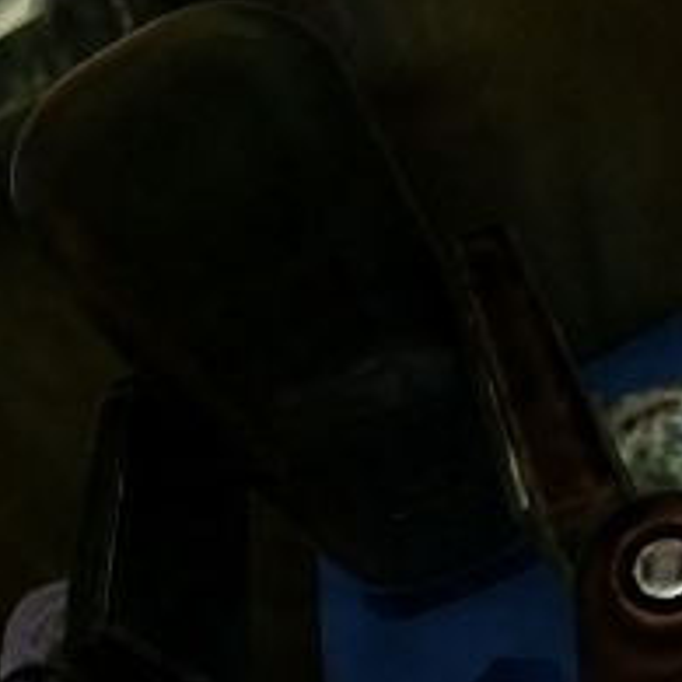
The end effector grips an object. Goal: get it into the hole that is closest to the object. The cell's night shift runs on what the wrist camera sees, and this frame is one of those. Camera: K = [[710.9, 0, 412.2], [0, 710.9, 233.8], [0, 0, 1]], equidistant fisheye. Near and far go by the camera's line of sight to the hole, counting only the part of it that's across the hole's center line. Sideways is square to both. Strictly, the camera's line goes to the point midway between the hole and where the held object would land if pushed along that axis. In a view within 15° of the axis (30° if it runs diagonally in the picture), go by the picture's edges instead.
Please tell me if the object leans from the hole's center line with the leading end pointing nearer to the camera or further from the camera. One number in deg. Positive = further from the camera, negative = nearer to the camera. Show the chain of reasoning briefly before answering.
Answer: If it were straight, the object would be seen about 44° from end-on
It's seen about 32° from end-on
Its rear end leans 44 - 32 = 12° nearer to the camera, so its leading end points further from the camera
Answer: 12
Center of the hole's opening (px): [467, 553]
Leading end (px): [465, 550]
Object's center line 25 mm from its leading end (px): [407, 477]
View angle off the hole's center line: 44°
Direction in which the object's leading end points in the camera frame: [0.38, 0.73, 0.56]
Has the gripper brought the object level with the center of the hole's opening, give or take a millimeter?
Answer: Yes
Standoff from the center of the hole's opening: 0.9 mm
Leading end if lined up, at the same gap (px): [465, 550]
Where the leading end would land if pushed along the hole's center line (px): [467, 553]
